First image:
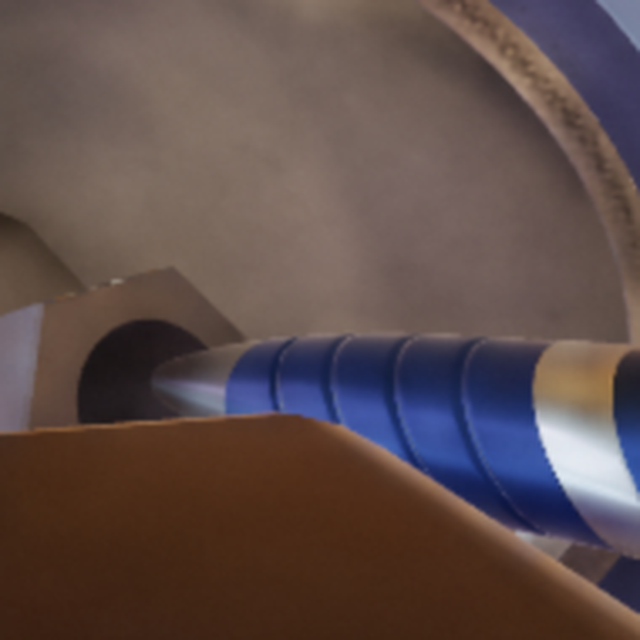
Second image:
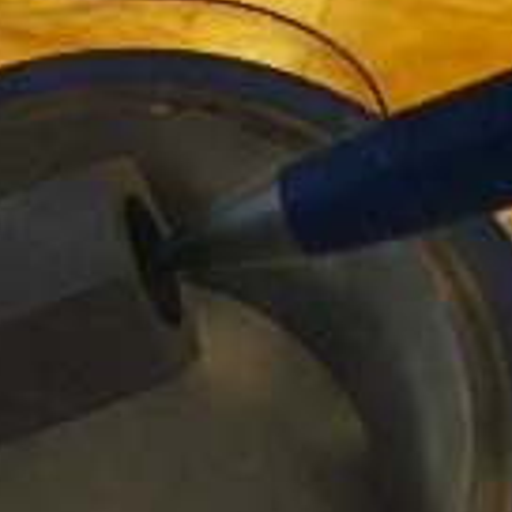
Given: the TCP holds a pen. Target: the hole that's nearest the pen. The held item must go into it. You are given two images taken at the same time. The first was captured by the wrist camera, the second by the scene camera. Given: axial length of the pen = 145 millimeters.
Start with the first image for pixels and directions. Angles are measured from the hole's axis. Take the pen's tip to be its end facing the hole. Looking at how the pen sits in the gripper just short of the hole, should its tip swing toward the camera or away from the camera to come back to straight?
Its tip should swing 5° toward the camera.
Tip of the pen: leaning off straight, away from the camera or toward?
Away
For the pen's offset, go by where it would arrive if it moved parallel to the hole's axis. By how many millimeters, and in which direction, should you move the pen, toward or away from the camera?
1.0 mm toward the camera
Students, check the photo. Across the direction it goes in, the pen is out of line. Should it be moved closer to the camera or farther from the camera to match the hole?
Closer
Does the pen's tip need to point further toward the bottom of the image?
Yes
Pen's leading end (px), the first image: [168, 381]
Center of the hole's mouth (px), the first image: [157, 408]
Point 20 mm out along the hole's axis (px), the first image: [325, 363]
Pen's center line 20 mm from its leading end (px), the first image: [333, 407]
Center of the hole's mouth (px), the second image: [154, 260]
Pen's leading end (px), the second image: [167, 256]
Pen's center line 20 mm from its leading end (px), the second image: [362, 189]
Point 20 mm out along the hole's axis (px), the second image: [359, 180]
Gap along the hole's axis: 0.08 cm
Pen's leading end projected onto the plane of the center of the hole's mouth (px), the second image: [159, 259]
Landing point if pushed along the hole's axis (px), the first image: [161, 383]
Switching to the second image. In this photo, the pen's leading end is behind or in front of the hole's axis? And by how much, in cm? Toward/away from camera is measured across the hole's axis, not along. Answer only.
0.20 cm behind
